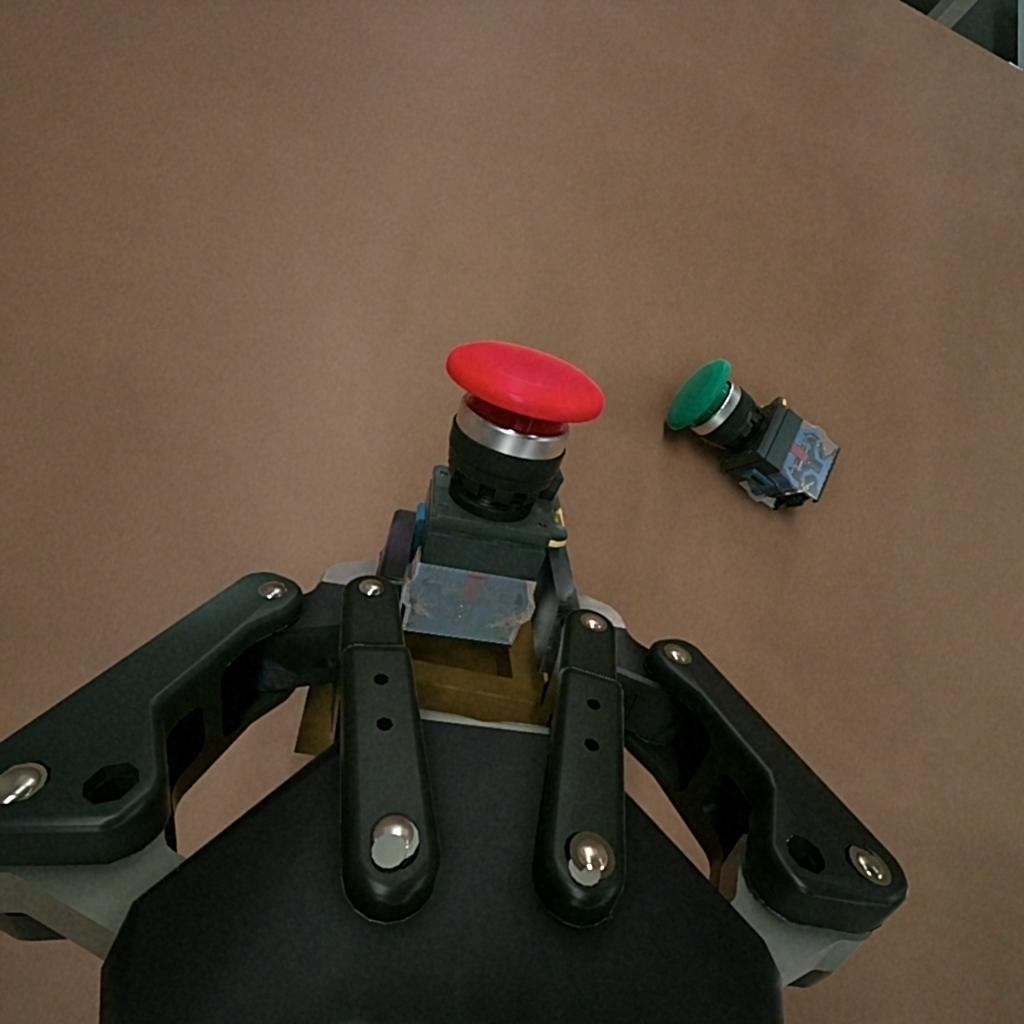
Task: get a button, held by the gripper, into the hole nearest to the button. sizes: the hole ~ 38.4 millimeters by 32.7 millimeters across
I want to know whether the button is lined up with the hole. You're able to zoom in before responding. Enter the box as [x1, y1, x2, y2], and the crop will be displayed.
[190, 280, 770, 860]
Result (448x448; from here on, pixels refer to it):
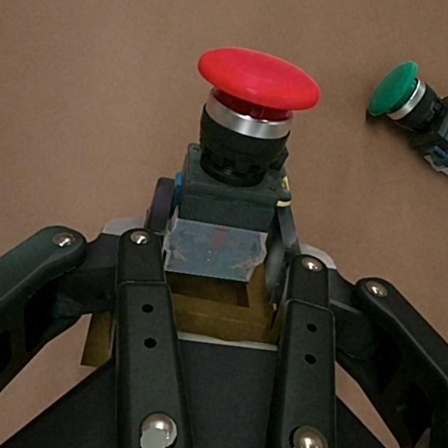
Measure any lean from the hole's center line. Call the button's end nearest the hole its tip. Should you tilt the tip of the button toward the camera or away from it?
toward
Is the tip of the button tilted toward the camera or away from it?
away
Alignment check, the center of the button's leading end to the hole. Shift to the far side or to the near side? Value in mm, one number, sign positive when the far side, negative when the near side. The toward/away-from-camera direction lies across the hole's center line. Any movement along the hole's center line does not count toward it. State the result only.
-3
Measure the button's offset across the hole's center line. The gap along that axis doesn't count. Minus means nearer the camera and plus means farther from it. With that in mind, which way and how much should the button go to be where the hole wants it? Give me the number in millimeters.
-3 mm
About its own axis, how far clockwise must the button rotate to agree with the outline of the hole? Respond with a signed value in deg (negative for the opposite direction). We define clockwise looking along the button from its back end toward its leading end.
3
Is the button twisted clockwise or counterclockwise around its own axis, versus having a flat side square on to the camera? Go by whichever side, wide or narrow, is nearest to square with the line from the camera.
Counterclockwise
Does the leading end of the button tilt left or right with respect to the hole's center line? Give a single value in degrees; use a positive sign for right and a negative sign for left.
0
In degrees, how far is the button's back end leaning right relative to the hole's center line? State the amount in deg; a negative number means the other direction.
0
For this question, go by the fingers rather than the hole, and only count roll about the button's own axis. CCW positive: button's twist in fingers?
+4°
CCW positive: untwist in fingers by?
-4°
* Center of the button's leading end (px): [205, 255]
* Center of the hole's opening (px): [199, 272]
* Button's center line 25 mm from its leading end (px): [220, 205]
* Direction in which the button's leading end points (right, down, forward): [-0.28, 0.83, 0.49]
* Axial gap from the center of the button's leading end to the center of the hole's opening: 7 mm
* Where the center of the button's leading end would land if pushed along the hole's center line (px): [200, 269]
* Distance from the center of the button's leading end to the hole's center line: 3 mm
